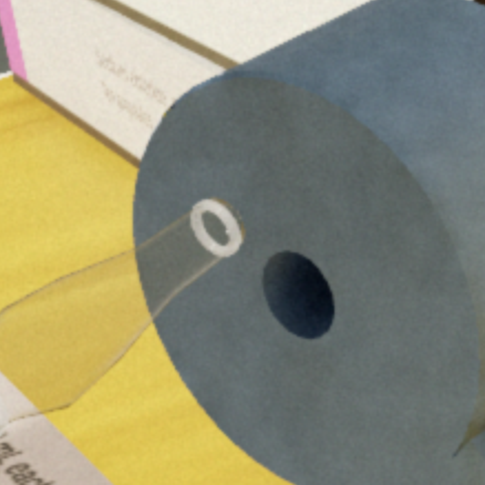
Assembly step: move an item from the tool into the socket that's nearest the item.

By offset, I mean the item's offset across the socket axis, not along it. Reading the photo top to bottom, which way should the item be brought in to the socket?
Toward the bottom
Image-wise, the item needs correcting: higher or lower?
Lower
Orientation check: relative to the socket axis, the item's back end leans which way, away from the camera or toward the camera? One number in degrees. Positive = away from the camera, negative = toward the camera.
5
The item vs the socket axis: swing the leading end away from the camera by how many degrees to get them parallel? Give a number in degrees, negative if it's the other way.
5
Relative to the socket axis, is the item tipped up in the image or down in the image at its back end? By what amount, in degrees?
Down, 6°
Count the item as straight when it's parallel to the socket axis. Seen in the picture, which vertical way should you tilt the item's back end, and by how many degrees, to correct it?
Up, 6°
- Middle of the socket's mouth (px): (298, 295)
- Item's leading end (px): (238, 211)
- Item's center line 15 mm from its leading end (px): (119, 297)
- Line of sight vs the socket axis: 48°
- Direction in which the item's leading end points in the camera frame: [0.67, -0.52, 0.52]
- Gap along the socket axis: 3.4 mm
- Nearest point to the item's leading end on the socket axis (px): (272, 309)
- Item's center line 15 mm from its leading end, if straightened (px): (117, 276)
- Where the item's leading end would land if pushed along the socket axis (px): (265, 197)
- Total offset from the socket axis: 9.0 mm
